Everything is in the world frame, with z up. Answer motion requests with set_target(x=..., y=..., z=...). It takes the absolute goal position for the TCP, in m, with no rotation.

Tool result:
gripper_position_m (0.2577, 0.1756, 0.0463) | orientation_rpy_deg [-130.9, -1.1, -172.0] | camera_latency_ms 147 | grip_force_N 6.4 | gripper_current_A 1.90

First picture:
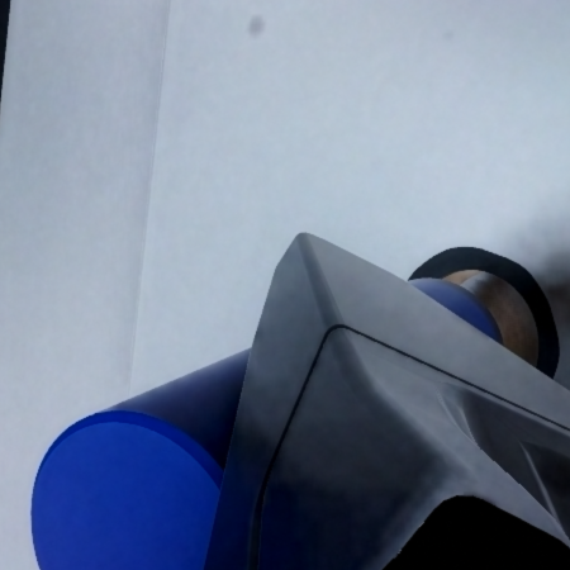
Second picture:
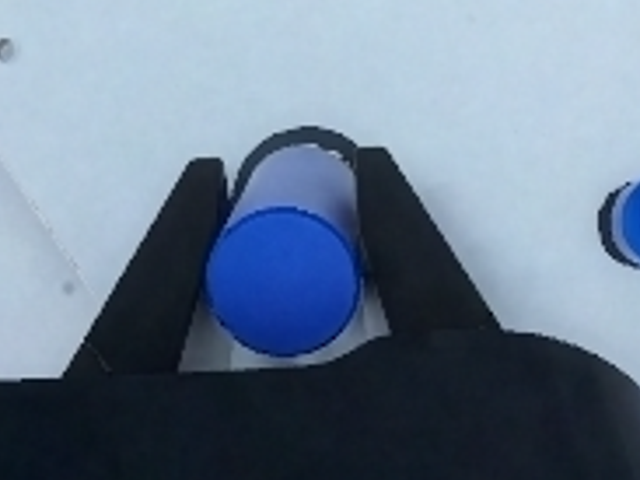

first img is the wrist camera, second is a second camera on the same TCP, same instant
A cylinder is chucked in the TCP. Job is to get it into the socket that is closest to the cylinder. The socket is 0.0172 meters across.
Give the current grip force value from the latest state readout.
6.4 N
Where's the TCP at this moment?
(0.2577, 0.1756, 0.0463)
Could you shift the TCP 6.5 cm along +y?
set_target(x=0.2577, y=0.2406, z=0.0463)
